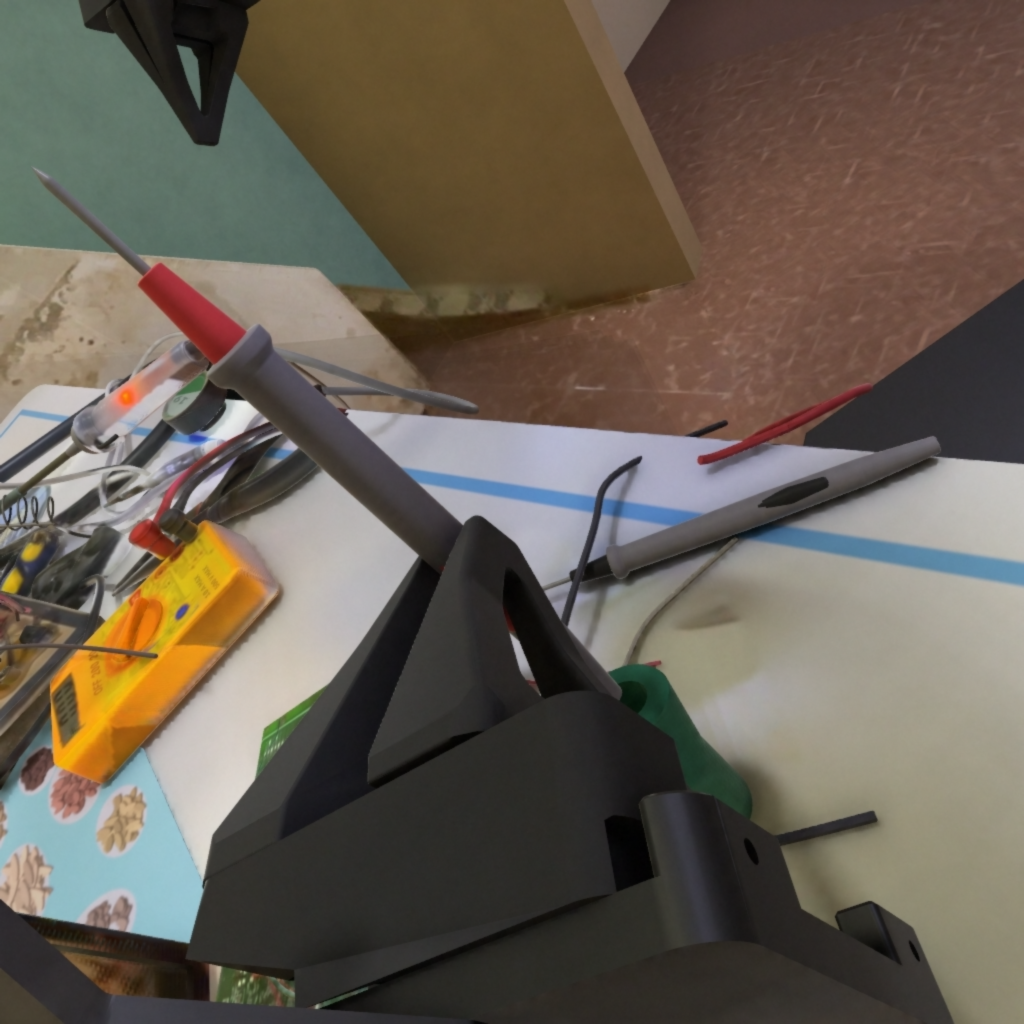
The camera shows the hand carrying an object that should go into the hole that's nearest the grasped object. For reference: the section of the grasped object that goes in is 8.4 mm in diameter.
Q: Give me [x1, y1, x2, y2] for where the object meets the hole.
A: [550, 640, 680, 770]
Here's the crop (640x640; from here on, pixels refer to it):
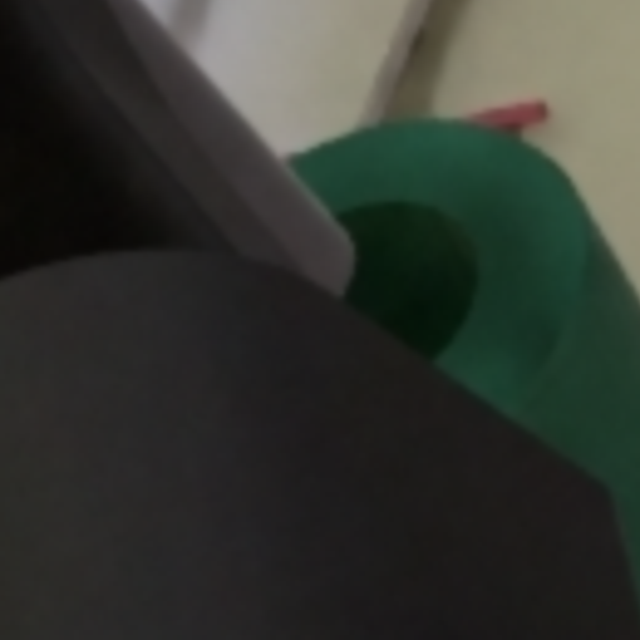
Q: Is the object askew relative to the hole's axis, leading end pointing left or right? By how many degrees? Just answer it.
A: 11.5 degrees right
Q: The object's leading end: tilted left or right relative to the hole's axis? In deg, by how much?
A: 11.5 degrees right
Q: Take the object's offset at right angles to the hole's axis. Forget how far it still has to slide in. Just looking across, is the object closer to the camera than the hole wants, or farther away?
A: closer
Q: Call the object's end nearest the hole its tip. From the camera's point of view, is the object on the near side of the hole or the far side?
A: The near side.
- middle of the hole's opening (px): [355, 303]
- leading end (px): [309, 280]
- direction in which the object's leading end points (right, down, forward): [0.63, 0.63, 0.45]
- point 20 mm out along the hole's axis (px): [189, 44]
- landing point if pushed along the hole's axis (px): [370, 375]
